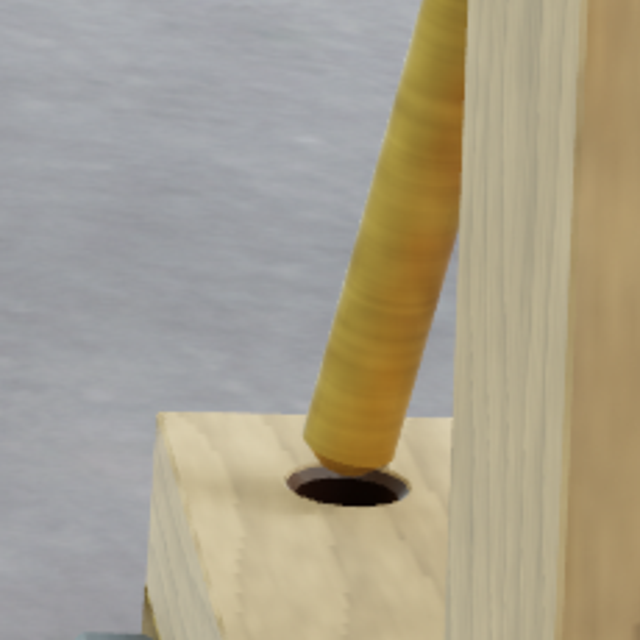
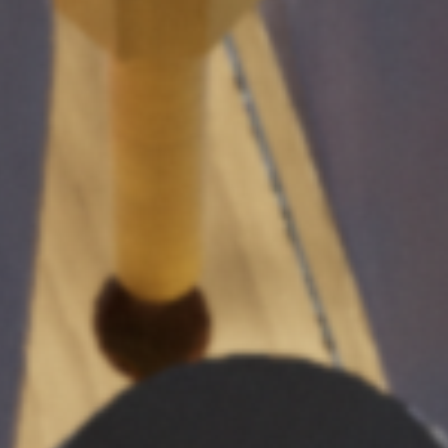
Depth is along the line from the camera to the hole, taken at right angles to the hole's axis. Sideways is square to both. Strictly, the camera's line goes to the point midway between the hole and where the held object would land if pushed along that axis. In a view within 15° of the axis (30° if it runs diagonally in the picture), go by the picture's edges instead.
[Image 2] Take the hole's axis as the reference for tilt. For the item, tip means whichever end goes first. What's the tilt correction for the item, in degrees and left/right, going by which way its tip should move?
11° left
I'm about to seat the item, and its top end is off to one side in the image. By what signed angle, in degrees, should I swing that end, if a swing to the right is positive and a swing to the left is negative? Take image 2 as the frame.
11°
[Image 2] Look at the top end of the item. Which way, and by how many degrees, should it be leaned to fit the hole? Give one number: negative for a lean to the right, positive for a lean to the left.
-11°
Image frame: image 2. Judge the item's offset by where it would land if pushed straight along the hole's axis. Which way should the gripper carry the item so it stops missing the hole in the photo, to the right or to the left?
It should carry it to the right.
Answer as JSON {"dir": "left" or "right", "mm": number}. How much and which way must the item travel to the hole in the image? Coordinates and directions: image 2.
{"dir": "right", "mm": 1.6}
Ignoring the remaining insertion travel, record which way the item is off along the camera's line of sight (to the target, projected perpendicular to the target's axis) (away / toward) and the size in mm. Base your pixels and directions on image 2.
Away, 2.5 mm
